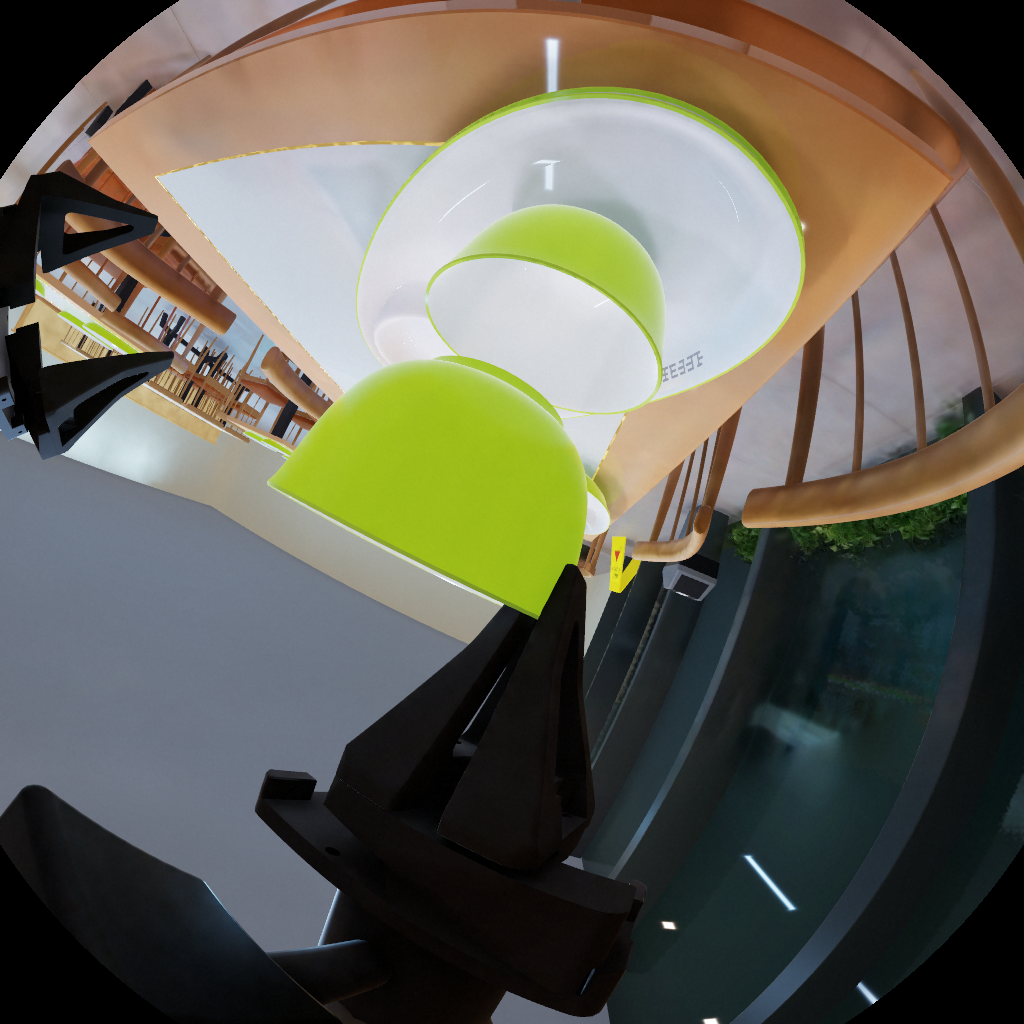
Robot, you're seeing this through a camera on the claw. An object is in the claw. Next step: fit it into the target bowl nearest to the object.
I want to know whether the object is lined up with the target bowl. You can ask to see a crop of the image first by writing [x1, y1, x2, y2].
[150, 80, 750, 680]
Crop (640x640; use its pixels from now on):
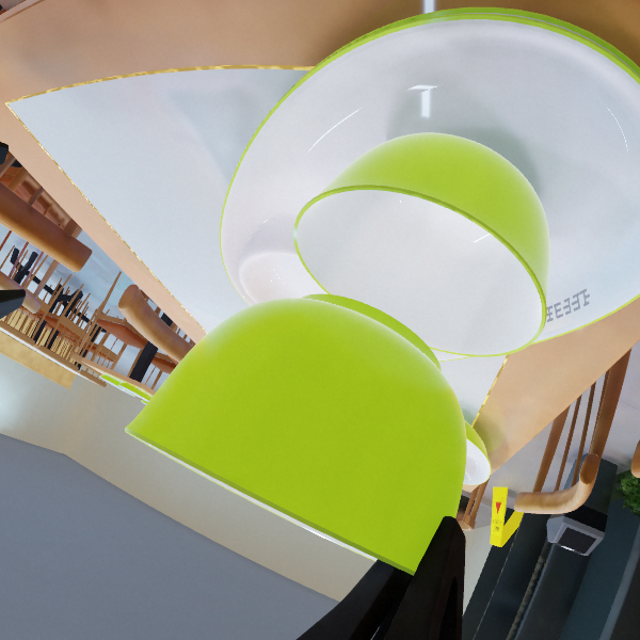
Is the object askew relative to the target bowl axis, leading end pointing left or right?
right
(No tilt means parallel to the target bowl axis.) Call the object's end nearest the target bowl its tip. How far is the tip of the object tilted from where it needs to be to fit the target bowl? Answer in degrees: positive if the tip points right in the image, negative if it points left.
+2.5°
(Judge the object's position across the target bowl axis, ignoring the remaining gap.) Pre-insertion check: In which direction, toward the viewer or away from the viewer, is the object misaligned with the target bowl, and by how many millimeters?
Toward the viewer, 14.0 mm
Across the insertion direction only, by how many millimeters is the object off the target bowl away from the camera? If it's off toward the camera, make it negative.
-14.0 mm
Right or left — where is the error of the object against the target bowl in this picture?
Left
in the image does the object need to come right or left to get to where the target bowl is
right
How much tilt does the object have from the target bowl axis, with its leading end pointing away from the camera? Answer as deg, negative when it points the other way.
3.8
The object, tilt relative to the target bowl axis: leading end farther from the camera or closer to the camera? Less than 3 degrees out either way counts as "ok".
farther
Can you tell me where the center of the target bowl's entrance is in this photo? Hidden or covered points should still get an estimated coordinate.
(413, 286)
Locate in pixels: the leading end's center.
(364, 347)
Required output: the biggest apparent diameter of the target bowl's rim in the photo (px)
260 px
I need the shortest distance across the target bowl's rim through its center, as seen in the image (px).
134 px
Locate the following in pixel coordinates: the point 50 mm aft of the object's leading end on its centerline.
(300, 471)
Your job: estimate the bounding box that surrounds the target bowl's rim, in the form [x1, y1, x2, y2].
[297, 191, 540, 354]
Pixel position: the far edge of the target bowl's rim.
(389, 331)
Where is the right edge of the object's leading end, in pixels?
(438, 386)
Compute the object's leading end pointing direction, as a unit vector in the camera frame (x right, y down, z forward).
[0.41, -0.88, 0.22]
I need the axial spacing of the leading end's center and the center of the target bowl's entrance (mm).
40.5 mm
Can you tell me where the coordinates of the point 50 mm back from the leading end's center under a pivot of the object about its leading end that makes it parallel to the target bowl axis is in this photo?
(306, 474)
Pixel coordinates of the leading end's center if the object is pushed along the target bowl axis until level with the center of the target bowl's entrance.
(406, 263)
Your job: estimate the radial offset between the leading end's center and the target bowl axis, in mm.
15.6 mm
